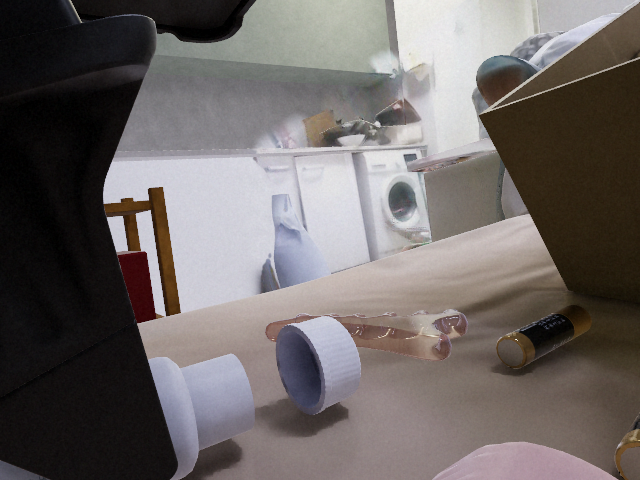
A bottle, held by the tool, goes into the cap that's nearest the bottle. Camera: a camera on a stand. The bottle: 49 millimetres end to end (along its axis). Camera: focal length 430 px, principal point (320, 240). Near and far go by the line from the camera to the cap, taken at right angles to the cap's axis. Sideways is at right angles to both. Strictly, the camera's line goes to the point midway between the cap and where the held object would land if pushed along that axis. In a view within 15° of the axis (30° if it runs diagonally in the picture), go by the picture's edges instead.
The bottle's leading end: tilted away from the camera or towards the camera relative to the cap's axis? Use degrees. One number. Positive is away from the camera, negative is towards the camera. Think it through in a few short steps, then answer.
If it were straight, the bottle would be seen about 70° from end-on
It's seen about 73° from end-on
Its rear end leans 73 - 70 = 3° away from the camera, so its leading end points towards the camera
So: -3
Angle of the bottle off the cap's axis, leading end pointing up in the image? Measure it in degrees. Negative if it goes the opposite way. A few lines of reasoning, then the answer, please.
Leading end at (239, 391)
30 mm back along its center line: (107, 436)
If it were straight, that would be at (108, 439)
The difference has a component of 3.3 px up in the image
At about 4.92 px/mm, that's 3.3 / 4.92 = 0.7 mm
Its rear end leans asin(0.7 / 30) = 1° that way, so its leading end points down in the image
So: -1
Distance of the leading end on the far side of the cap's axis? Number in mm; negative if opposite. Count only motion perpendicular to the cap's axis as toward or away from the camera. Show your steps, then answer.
Leading end at (239, 391), cap at (298, 369)
Gap along the axis ≈ 17.8 mm
Pushed straight in, it lands at (298, 369)
Its miss has a component of 0.1 px away from the camera
Scale that way ≈ 1.74 px/mm
Offset = 0.1 / 1.74 = 0.1 mm
So: 0.1
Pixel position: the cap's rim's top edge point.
(286, 332)
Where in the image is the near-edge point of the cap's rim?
(317, 362)
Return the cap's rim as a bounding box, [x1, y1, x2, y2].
[278, 331, 321, 408]
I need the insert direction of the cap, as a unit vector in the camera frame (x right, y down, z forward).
[0.81, -0.14, 0.58]
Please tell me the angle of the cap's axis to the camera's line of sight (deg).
62°
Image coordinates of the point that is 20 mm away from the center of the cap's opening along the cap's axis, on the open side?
(231, 394)
